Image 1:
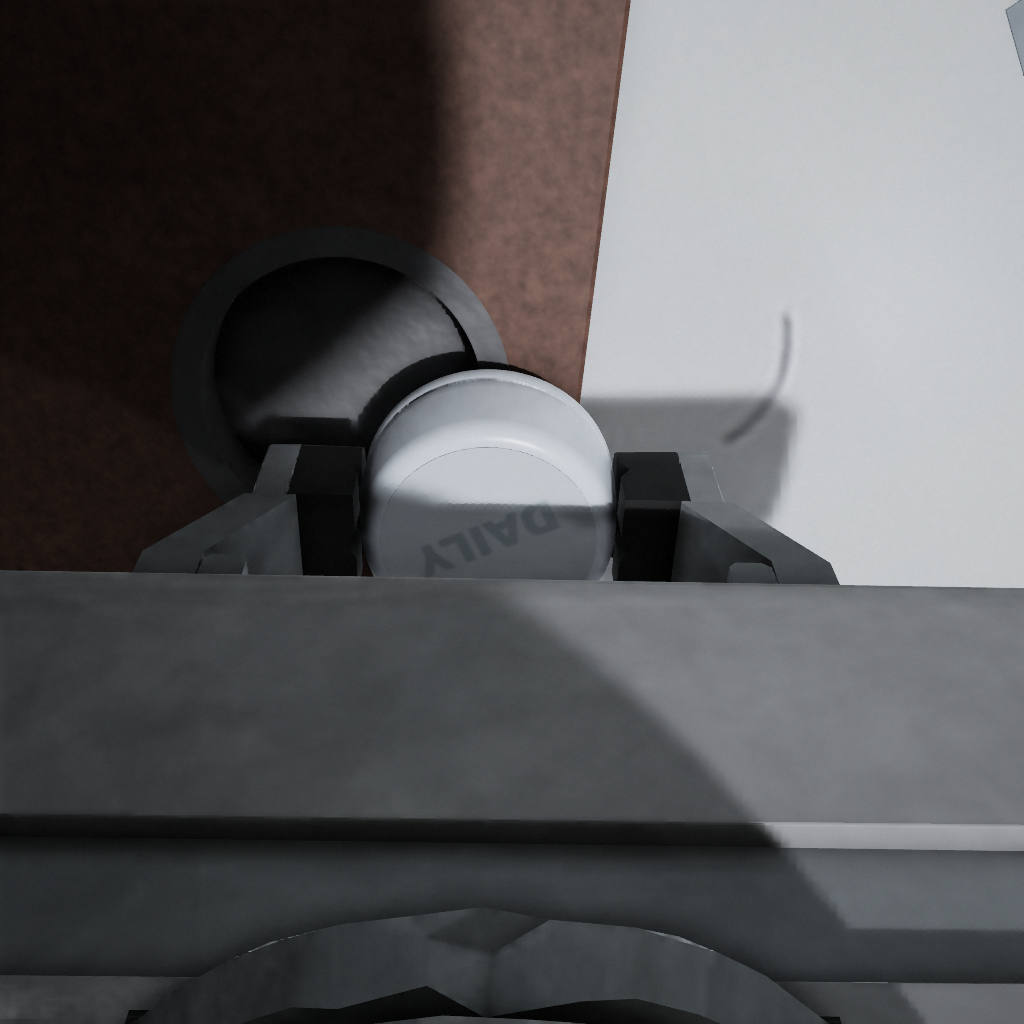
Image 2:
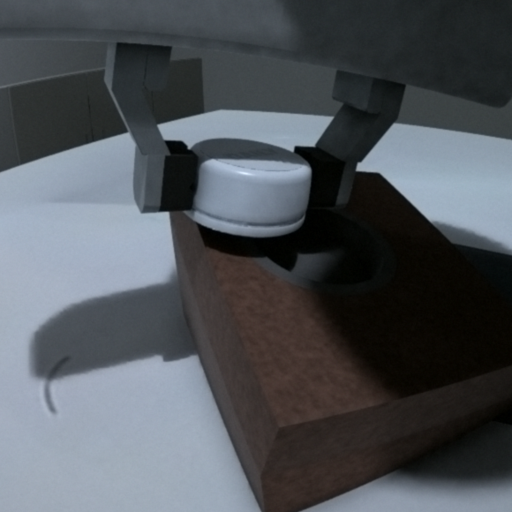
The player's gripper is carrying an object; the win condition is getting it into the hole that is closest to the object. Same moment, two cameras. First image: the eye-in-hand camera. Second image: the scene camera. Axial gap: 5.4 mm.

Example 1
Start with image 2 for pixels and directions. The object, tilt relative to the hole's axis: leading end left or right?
right
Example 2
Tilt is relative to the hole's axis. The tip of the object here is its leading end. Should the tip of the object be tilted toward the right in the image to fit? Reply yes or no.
no
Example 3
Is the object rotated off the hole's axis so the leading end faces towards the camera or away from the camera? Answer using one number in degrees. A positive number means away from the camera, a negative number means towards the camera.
-7.0
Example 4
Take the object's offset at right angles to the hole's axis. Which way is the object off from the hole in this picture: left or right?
left
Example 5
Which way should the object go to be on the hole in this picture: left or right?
right
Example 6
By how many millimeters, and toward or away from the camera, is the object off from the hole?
2.7 mm toward the camera.
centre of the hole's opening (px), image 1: (342, 398)
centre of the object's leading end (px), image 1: (489, 481)
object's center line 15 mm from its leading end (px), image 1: (488, 529)
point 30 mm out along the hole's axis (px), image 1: (320, 465)
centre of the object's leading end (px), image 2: (241, 209)
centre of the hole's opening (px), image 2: (318, 239)
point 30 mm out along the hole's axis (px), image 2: (344, 158)
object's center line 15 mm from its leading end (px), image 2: (249, 164)
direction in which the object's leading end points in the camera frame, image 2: [-0.21, 0.87, 0.45]
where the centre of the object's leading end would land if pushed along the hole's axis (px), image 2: (238, 223)
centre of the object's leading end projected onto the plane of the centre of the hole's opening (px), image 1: (488, 468)
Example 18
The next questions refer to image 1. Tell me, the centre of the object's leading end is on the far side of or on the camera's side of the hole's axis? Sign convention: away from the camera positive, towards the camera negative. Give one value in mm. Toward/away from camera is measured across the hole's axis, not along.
9.0
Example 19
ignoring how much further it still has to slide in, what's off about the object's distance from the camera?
it's too far
